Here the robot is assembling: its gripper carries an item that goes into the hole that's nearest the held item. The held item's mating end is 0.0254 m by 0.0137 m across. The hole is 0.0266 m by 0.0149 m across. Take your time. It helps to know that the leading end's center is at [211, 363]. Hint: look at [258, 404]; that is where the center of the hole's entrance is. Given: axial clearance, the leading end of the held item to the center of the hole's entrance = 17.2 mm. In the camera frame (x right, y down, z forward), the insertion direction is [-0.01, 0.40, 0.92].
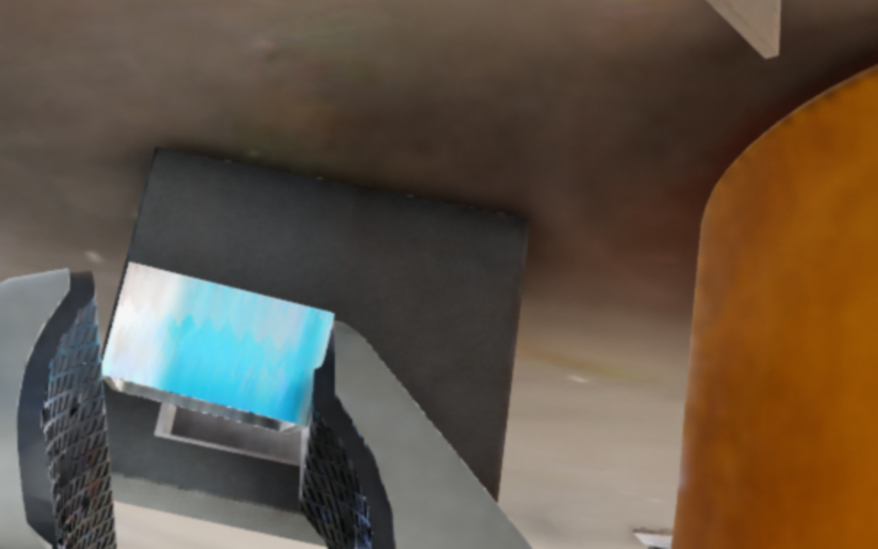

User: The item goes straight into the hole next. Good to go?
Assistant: Not yet. Tilt the item's tail end 12 degrees to the far side, pivoting on its leading end. Move the item 7 mm right. Then slide it straight in.
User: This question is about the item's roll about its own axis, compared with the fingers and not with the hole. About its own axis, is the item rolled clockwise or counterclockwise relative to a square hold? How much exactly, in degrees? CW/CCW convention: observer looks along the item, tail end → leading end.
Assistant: 16 degrees clockwise
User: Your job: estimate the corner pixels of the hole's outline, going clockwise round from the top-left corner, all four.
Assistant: [183, 341], [352, 375], [336, 469], [162, 433]
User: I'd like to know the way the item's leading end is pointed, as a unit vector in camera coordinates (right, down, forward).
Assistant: [-0.01, 0.19, 0.98]
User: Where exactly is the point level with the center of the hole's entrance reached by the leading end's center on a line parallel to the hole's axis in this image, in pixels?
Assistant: [211, 398]
